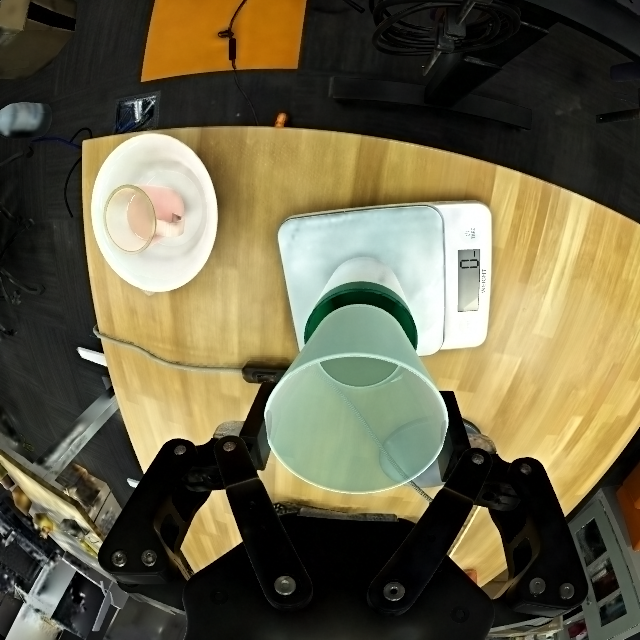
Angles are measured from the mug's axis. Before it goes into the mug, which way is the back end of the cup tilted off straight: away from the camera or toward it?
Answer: The back end is tilted 4° toward the camera.
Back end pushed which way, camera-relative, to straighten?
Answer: Away from the camera.
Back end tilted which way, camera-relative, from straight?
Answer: Toward the camera.
